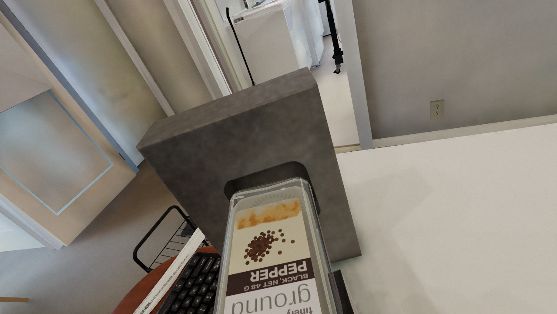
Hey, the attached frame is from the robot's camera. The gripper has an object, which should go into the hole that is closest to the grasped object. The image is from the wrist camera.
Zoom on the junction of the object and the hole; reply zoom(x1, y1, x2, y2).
zoom(160, 34, 440, 314)
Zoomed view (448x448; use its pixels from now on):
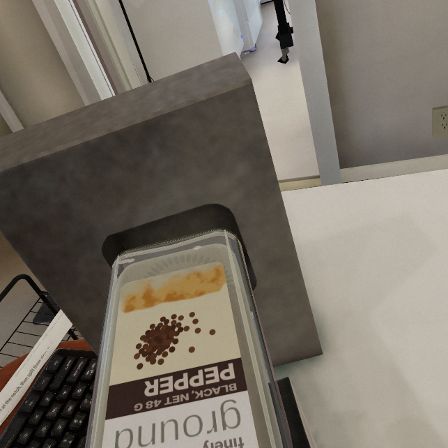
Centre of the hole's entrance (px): (182, 268)
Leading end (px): (186, 283)
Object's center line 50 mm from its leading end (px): (197, 424)
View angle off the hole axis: 44 degrees
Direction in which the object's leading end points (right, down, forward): [-0.06, -0.51, 0.86]
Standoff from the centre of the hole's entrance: 7.6 mm
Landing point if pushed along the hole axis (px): (185, 268)
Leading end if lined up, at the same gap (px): (184, 283)
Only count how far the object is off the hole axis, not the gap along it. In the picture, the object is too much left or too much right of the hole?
Too much right
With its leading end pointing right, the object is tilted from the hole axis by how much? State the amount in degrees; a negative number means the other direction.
0
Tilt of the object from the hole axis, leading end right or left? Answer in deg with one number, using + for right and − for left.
0
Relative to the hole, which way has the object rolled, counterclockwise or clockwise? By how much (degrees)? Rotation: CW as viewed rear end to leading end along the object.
Clockwise, 5 degrees
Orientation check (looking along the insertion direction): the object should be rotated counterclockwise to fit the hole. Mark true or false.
True
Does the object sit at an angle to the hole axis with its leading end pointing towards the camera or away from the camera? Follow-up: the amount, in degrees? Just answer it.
Away, 3 degrees
